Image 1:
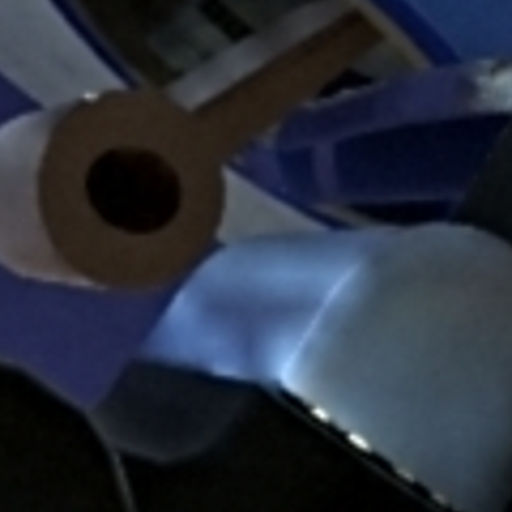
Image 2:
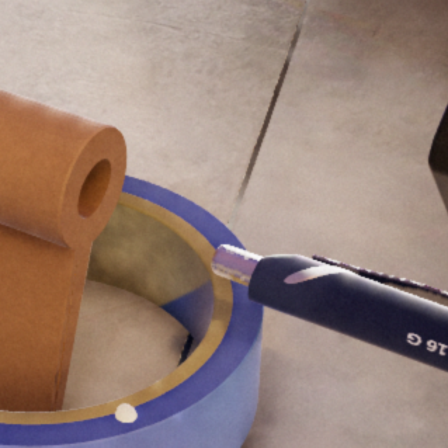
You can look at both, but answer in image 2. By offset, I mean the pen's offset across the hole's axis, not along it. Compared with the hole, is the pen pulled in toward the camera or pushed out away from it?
Pushed out
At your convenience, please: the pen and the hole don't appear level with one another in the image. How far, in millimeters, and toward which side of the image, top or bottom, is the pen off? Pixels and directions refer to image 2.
Toward the bottom, 5 mm
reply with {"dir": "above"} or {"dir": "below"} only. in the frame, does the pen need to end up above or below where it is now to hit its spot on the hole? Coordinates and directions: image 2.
{"dir": "above"}
